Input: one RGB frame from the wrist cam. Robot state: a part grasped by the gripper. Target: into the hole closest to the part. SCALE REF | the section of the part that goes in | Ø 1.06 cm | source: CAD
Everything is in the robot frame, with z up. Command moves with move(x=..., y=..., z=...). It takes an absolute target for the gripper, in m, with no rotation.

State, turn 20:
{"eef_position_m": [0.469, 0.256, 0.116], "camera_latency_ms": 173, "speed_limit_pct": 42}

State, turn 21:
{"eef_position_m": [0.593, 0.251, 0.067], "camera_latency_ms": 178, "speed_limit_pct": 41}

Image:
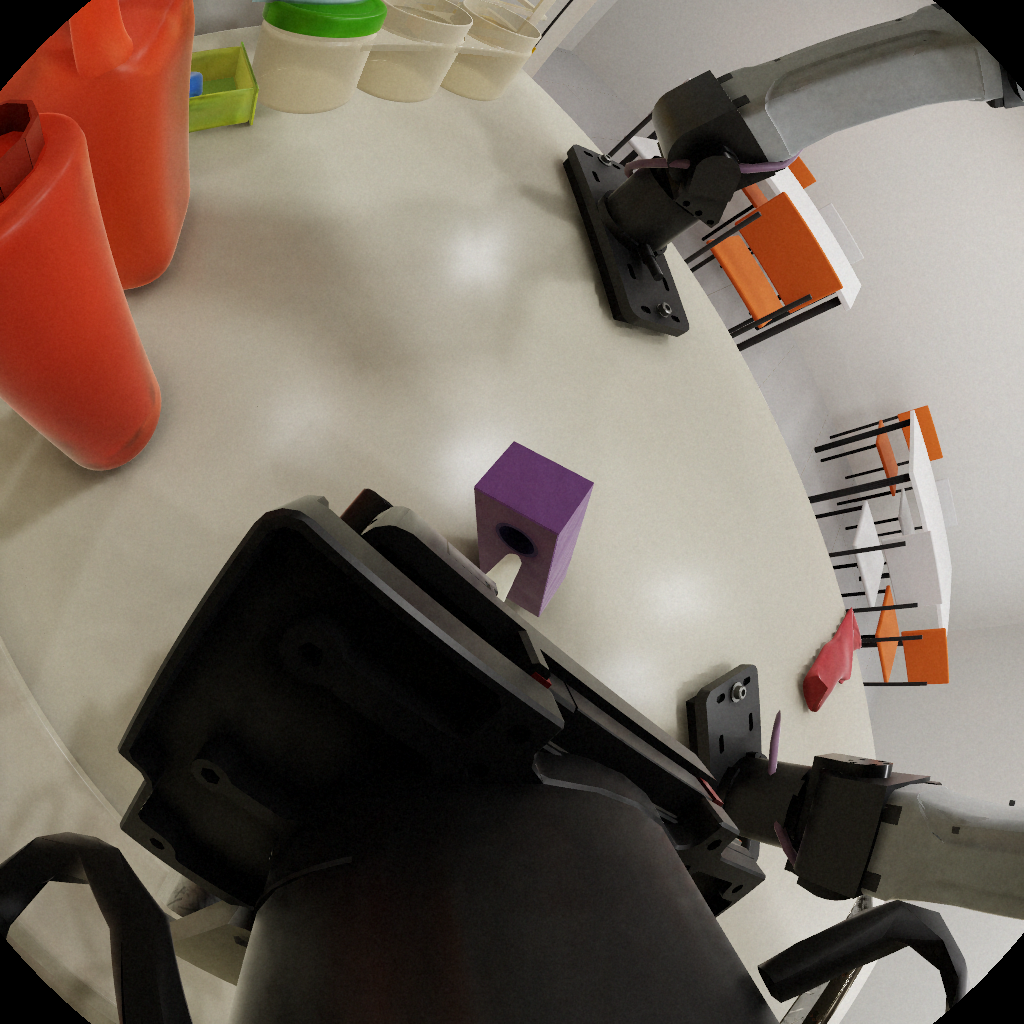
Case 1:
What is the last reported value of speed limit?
41%
